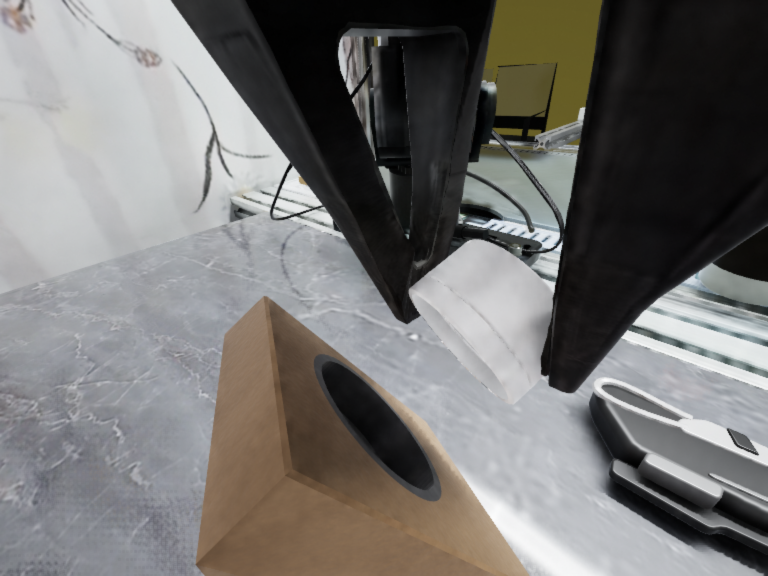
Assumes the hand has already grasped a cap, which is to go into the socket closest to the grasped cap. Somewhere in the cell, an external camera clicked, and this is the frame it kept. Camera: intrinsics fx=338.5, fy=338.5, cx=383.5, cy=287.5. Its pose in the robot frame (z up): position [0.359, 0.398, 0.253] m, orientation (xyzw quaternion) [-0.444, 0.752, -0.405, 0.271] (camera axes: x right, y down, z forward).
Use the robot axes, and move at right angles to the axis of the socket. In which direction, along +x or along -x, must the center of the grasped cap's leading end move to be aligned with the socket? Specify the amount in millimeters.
1.8 mm +x

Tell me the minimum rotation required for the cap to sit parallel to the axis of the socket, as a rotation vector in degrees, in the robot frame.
[-6, 0, 0]

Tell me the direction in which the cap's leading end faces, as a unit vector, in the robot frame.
[-0.01, 0.89, -0.46]

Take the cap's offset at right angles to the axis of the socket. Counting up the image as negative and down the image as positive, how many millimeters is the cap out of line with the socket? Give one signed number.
+0.7 mm

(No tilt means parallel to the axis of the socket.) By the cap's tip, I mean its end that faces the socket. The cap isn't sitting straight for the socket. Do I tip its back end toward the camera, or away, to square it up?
Toward

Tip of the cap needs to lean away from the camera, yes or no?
Yes

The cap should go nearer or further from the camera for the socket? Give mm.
Further, 2.1 mm.

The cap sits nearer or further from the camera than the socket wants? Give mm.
Nearer, 2.1 mm.

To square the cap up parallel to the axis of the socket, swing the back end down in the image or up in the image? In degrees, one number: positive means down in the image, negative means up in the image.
-3

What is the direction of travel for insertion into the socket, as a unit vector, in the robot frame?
[0.00, 0.83, -0.55]
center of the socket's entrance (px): [377, 418]
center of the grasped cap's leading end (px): [456, 345]
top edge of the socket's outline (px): [328, 361]
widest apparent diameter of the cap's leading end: 155 px
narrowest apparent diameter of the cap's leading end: 21 px
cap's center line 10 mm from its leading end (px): [490, 314]
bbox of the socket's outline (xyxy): [321, 361, 433, 490]
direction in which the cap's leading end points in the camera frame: [-0.76, 0.64, -0.09]
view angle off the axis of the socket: 75 degrees
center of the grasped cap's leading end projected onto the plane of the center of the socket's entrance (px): [378, 423]
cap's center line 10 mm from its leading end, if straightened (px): [489, 312]
